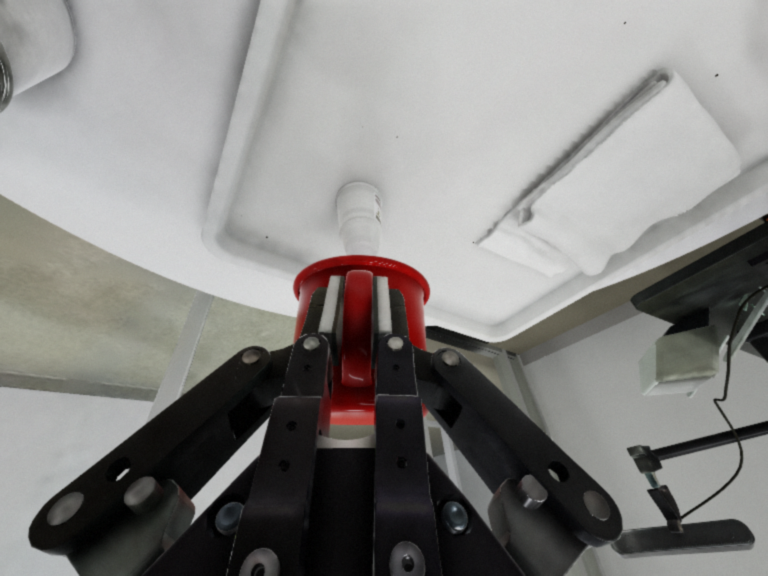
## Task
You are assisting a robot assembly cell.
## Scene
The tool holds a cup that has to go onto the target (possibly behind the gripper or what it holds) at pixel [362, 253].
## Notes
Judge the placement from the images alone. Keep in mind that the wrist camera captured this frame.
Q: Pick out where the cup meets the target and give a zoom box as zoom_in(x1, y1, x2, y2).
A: zoom_in(190, 190, 490, 490)
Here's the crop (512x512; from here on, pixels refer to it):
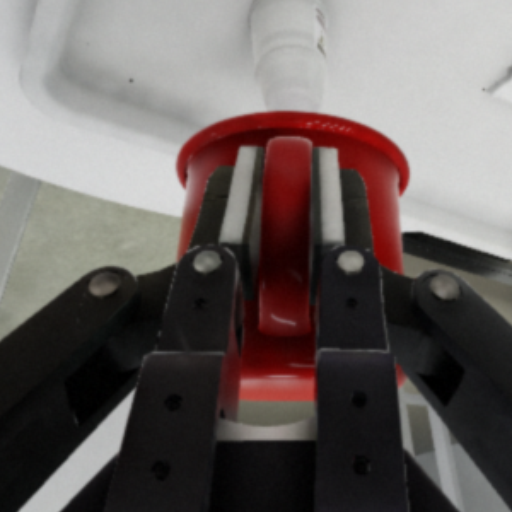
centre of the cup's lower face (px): (294,172)
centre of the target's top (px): (293,108)
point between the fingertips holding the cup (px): (288,176)
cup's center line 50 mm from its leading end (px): (289,296)
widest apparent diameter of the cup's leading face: 229 px
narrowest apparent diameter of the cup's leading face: 110 px
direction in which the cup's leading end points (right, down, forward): [0.00, -0.87, 0.49]
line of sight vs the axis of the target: 45 deg
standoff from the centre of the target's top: 50 mm
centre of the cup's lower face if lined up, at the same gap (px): (298,191)
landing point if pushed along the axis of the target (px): (290,88)
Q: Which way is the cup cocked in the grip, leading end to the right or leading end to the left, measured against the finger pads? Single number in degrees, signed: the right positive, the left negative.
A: 0
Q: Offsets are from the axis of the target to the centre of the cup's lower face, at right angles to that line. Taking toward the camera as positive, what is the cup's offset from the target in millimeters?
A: 13 mm
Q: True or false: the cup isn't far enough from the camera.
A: True
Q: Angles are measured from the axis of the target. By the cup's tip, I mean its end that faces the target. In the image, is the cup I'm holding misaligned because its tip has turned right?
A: Yes
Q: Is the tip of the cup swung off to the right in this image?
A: Yes.
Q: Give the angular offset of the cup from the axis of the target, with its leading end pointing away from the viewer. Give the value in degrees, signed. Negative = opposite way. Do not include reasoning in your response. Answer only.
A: -10
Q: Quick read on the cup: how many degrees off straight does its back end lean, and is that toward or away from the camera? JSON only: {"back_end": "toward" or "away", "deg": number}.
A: {"back_end": "away", "deg": 10}
